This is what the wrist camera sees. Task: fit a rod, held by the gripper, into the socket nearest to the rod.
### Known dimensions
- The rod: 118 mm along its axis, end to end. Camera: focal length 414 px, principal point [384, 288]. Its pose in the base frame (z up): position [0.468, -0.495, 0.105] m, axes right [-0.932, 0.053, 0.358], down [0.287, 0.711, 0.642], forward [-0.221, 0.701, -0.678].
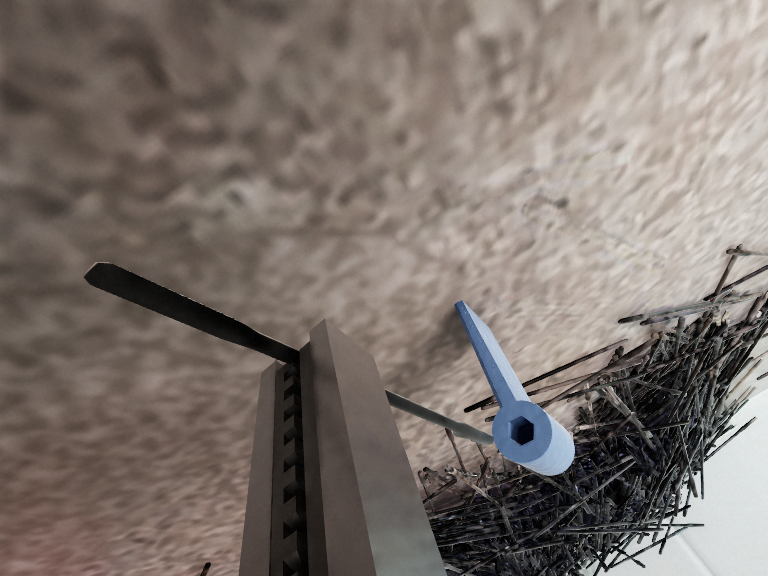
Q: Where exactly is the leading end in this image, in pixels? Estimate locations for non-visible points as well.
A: [489, 441]

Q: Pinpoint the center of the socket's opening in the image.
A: [520, 430]

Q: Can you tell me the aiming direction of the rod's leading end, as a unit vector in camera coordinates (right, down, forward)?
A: [0.55, 0.42, 0.72]

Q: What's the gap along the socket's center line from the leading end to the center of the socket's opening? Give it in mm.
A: 13.8 mm

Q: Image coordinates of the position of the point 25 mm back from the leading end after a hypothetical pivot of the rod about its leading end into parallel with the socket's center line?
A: [456, 424]

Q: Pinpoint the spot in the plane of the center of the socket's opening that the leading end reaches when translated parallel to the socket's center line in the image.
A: [504, 448]

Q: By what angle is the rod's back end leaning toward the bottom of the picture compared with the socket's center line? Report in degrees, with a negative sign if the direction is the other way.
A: 1

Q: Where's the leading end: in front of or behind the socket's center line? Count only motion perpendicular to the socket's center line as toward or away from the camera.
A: Behind

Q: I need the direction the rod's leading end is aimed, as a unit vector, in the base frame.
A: [-0.55, 0.84, -0.02]

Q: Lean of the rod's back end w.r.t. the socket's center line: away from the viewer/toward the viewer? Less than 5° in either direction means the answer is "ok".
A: ok

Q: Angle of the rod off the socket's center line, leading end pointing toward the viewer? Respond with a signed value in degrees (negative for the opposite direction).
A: -1

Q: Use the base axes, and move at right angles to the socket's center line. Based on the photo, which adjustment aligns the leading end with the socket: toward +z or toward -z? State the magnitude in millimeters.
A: 1.9 mm -z

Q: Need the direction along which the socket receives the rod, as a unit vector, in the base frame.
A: [-0.54, 0.84, 0.00]
